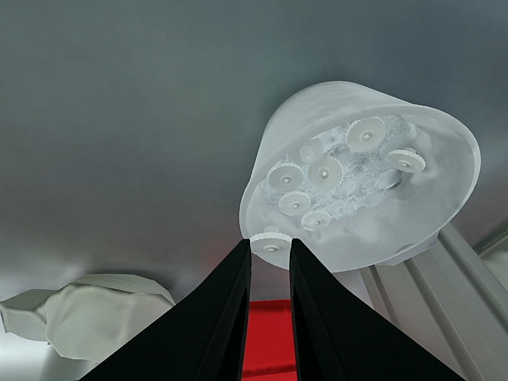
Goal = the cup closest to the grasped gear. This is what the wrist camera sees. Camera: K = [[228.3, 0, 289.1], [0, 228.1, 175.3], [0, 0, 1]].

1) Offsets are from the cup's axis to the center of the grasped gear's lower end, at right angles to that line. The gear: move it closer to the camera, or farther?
Farther
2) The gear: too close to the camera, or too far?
Too close
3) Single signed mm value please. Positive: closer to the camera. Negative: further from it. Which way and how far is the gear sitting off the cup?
11.5
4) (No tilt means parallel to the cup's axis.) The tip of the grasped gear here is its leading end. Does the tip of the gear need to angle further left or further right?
Further left
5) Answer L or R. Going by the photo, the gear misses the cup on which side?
L
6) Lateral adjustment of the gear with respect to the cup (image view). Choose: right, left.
Right
